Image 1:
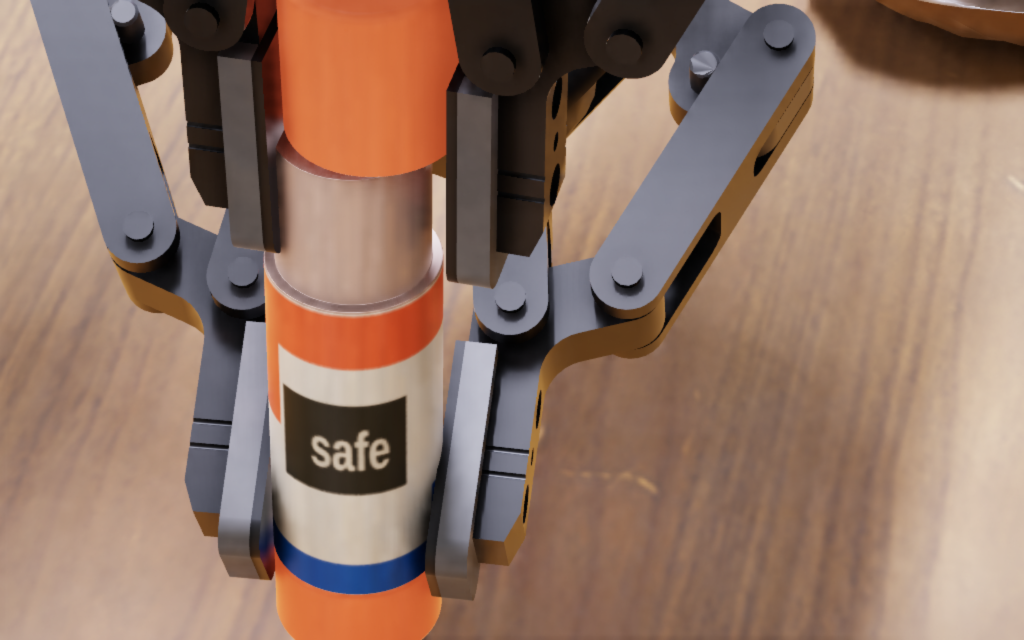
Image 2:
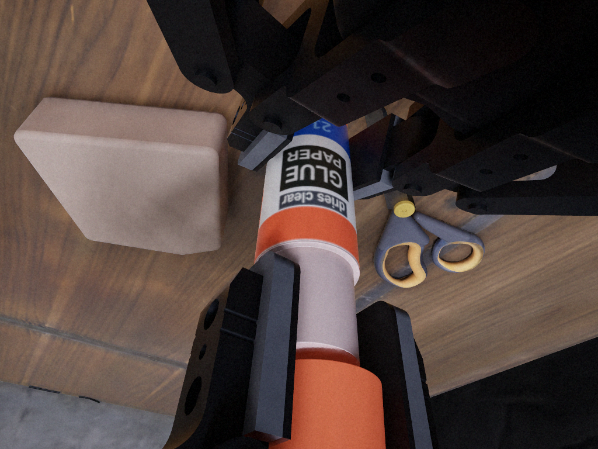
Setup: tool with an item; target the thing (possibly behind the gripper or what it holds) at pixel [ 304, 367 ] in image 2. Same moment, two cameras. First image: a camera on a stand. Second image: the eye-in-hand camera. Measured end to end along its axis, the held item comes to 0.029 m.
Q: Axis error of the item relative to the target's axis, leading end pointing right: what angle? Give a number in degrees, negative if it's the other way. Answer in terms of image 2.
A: 2

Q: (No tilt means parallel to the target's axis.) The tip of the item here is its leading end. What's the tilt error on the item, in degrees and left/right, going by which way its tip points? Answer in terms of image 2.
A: 2° right

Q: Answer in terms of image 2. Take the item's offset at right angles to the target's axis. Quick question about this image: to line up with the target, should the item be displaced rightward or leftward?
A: It should be displaced leftward.

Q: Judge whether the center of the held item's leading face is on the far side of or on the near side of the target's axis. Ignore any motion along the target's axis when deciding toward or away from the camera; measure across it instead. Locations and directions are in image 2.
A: far side

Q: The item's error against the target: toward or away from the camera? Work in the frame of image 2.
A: Away

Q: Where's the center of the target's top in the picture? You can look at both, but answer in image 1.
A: [351, 129]

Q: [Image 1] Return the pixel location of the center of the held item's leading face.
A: [375, 118]

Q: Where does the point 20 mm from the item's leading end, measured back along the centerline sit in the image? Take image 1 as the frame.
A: [370, 9]

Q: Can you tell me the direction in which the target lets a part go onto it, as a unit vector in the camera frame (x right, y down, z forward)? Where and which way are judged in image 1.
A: [-0.01, 0.76, 0.65]

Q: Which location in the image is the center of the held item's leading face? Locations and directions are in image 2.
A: [317, 384]

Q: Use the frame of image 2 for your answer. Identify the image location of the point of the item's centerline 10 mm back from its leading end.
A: [316, 435]

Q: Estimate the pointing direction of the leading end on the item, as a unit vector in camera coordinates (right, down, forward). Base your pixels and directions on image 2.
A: [0.06, -0.75, 0.66]

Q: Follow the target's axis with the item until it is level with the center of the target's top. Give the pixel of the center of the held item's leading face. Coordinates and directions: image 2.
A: [317, 371]

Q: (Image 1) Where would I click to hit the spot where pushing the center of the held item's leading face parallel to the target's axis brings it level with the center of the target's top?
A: [375, 133]

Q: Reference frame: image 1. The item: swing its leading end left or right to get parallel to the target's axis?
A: left
